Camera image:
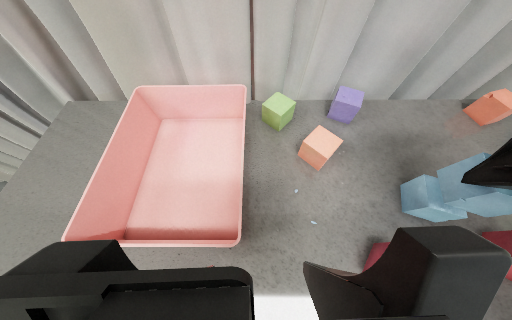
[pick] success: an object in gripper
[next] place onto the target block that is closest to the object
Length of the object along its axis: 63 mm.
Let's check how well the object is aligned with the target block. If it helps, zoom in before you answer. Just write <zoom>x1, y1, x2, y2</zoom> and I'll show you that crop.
<zoom>372, 120, 512, 260</zoom>
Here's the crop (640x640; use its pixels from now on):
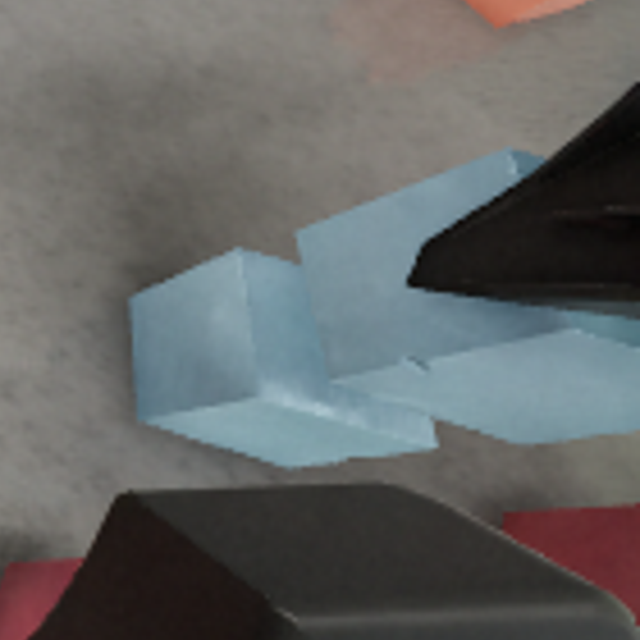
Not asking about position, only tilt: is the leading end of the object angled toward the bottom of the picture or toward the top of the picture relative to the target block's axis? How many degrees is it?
up, 1 degree
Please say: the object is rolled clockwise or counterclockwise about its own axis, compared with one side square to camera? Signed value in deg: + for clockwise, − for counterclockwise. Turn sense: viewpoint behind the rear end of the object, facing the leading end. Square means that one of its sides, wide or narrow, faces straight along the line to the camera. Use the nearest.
32
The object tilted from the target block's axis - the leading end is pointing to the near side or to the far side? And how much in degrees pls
near side, 5 degrees
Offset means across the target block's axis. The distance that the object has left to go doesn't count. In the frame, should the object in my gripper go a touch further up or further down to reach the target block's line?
up
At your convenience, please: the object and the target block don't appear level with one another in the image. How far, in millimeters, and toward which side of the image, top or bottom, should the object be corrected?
Toward the top, 3 mm
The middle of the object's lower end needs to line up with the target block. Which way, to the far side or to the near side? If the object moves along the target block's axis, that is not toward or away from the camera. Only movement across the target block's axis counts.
far side
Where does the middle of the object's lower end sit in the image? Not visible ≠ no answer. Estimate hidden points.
(399, 332)
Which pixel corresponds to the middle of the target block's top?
(333, 342)
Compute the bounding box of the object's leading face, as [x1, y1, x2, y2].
[294, 231, 519, 446]
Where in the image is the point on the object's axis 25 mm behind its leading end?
(489, 309)
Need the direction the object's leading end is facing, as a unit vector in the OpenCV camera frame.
[-0.07, 0.46, 0.88]
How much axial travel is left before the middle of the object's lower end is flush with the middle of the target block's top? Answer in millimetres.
32 mm
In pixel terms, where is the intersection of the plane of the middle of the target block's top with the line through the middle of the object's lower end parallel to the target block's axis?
(311, 357)
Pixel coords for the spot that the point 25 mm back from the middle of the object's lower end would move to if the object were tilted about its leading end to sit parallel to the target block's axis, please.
(482, 309)
